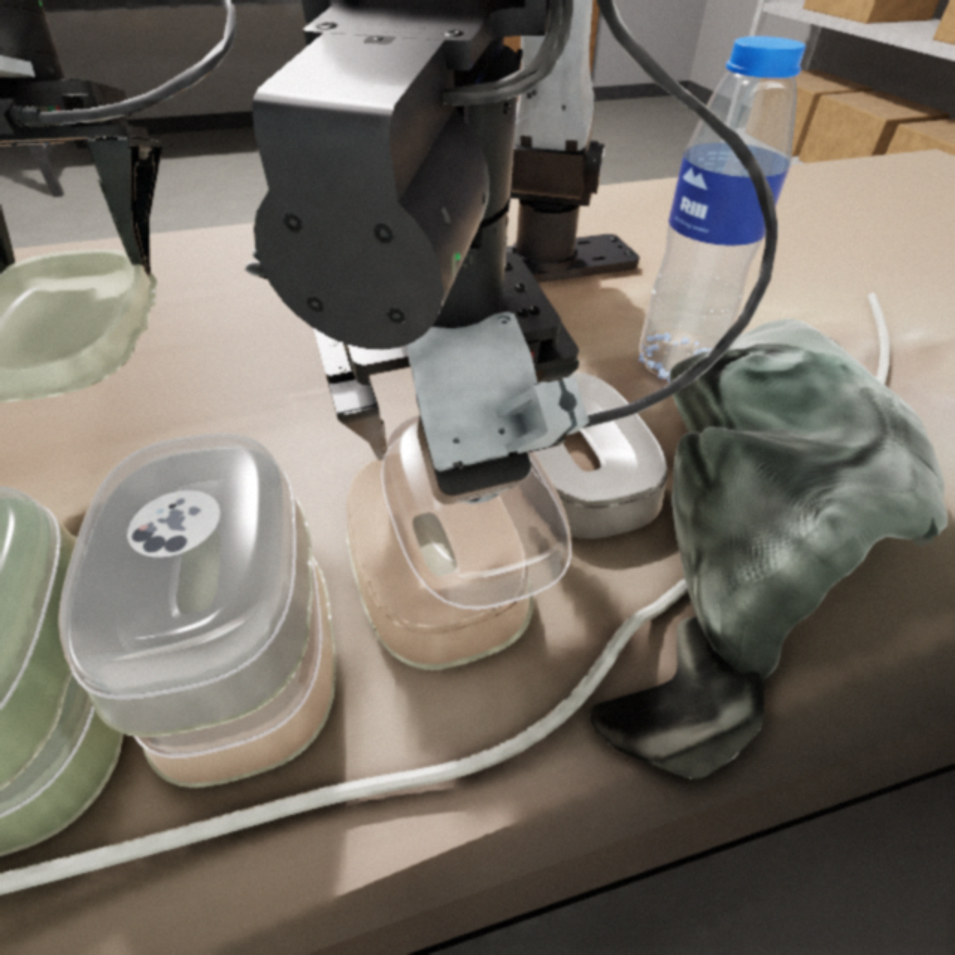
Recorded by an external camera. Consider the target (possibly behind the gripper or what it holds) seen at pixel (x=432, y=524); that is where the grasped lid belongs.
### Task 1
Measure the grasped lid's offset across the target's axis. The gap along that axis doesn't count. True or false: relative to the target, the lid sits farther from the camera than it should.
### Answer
True

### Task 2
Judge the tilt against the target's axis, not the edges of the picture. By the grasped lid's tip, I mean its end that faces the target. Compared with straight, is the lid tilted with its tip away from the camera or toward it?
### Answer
It's tilted with its tip away from the camera.

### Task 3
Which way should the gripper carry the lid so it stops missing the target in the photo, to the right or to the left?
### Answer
It should carry it to the left.

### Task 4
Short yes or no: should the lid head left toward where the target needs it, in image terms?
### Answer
Yes
